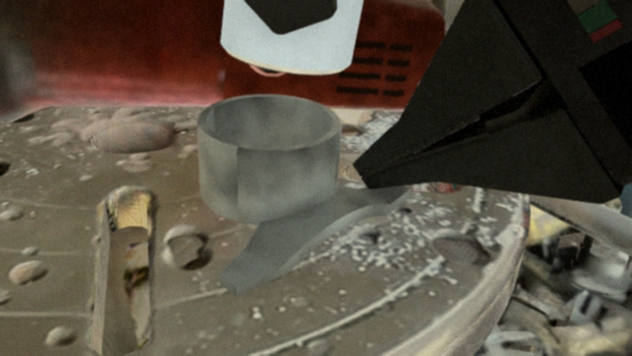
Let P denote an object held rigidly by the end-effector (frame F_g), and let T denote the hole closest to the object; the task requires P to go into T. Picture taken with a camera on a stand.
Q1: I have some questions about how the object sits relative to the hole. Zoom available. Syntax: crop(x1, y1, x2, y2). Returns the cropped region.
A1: crop(150, 0, 450, 300)
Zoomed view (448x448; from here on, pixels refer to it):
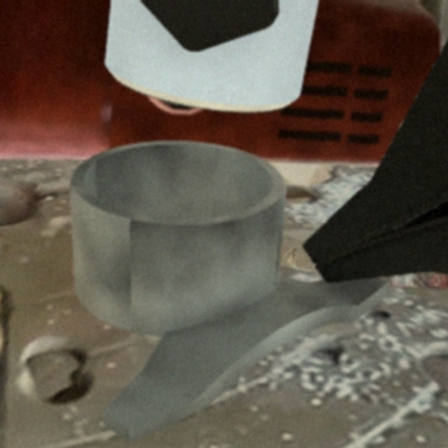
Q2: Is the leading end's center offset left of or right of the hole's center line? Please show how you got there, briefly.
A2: Leading end at [202, 84], hole at [179, 178]
Gap along the axis ≈ 17.8 mm
Pushed straight in, it lands at [199, 178]
Its miss has a component of 20.6 px right
Scale that way ≈ 5.38 px/mm
Offset = 20.6 / 5.38 = 3.8 mm
=> right
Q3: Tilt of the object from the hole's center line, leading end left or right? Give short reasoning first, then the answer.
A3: Leading end at [202, 84]
10 mm back along its center line: [210, 27]
If it were straight, that would be at [204, 27]
The difference has a component of 6.9 px right
At about 5.82 px/mm, that's 6.9 / 5.82 = 1.2 mm
Its back end leans asin(1.2 / 10) = 7° that way, so its leading end points left
=> left
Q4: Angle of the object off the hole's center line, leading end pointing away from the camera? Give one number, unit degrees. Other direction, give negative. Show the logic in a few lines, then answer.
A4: If it were straight, the object would be seen about 73° from end-on
It's seen about 76° from end-on
Its back end leans 76 - 73 = 3° farther from the camera, so its leading end points closer to the camera
=> -3
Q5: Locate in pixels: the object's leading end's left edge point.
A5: [104, 69]
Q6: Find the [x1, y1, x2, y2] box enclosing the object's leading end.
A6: [104, 59, 297, 115]
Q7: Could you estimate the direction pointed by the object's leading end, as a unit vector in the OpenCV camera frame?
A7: [-0.17, 0.90, 0.41]
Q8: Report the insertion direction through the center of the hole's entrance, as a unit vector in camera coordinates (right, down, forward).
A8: [-0.05, 0.88, 0.48]
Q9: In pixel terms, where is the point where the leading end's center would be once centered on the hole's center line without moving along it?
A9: [180, 84]
